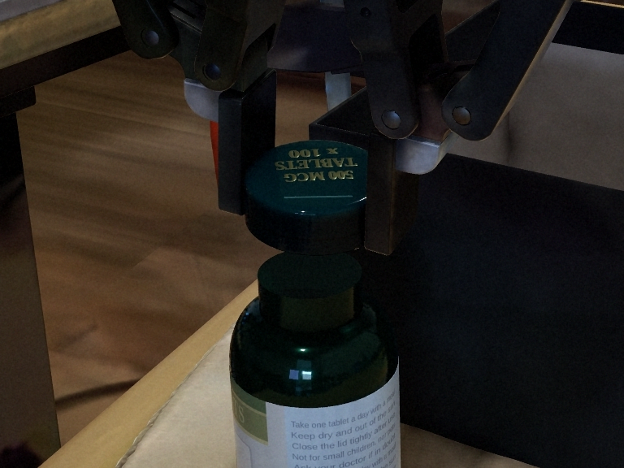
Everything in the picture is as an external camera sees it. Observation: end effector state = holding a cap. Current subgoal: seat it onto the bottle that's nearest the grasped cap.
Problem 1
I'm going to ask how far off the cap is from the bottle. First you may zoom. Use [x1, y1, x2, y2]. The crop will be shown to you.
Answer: [200, 100, 490, 390]
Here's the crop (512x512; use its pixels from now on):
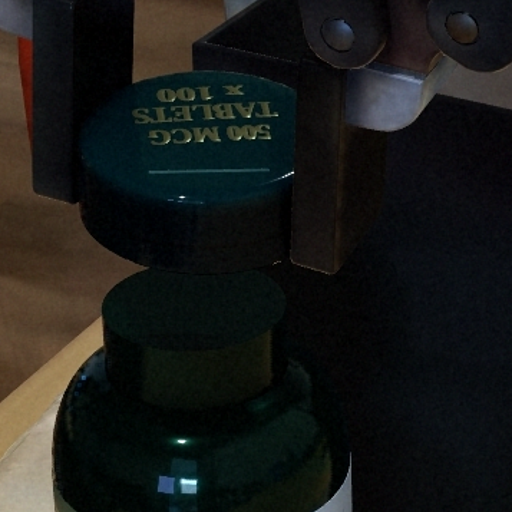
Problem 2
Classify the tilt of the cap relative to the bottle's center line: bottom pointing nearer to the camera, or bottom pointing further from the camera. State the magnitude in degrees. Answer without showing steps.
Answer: 5° further
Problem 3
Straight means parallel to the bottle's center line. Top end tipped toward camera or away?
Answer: toward
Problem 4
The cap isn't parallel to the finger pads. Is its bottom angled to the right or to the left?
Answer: right
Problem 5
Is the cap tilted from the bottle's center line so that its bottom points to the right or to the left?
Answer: left
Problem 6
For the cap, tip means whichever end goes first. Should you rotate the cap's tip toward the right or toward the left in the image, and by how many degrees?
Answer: Toward the right, 2°
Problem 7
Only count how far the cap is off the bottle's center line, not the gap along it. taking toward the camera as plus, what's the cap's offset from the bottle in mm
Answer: +12.2 mm
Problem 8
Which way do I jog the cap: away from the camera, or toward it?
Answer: away
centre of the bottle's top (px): (194, 304)
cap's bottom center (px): (206, 207)
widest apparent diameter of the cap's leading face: 253 px
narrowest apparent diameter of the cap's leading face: 134 px
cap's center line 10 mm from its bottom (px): (205, 152)
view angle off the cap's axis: 58°
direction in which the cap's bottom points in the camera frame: [0.01, 0.84, 0.54]
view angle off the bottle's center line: 61°
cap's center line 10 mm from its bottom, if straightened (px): (203, 149)
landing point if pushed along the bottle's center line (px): (212, 341)
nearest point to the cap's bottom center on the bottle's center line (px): (187, 173)
